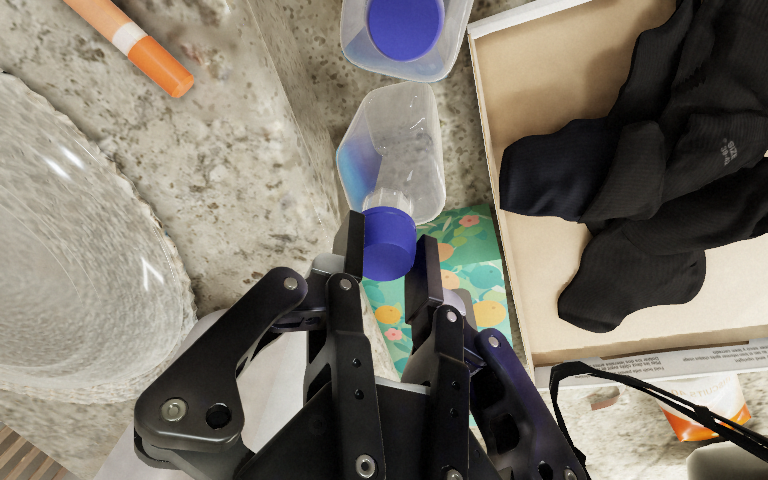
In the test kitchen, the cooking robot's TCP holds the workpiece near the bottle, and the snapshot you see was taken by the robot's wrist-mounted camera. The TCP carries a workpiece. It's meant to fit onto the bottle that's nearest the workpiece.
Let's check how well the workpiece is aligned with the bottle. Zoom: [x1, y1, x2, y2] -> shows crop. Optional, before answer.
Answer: [310, 160, 430, 280]
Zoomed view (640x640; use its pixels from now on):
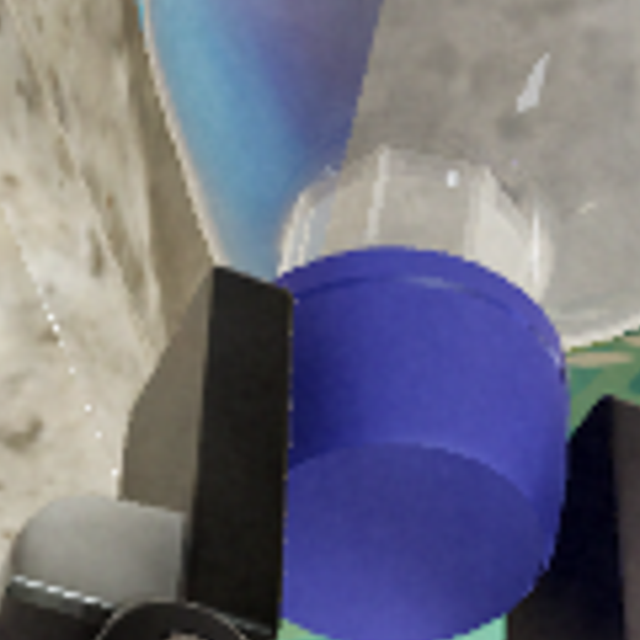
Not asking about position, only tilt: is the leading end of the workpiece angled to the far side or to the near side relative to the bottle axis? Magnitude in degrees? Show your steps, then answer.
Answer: Leading end at (390, 375)
20 mm back along its center line: (391, 537)
If it were straight, that would be at (368, 507)
The difference has a component of 28.2 px to the far side
At about 9.62 px/mm, that's 28.2 / 9.62 = 2.9 mm
Its tail end leans asin(2.9 / 20) = 8° that way, so its leading end points to the near side
Answer: 8° to the near side
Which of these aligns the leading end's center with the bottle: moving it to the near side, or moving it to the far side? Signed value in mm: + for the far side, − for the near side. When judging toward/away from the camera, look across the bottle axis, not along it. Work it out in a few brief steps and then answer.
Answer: Leading end at (390, 375), bottle at (396, 353)
Gap along the axis ≈ 7.4 mm
Pushed straight on, it lands at (398, 332)
Its miss has a component of 20.2 px to the near side
Scale that way ≈ 9.05 px/mm
Offset = 20.2 / 9.05 = 2.2 mm
Answer: 2.2
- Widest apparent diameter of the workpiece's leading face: 352 px
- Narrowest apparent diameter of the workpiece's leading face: 258 px
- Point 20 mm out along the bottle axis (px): (375, 477)
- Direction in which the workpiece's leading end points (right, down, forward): [-0.01, -0.69, 0.72]
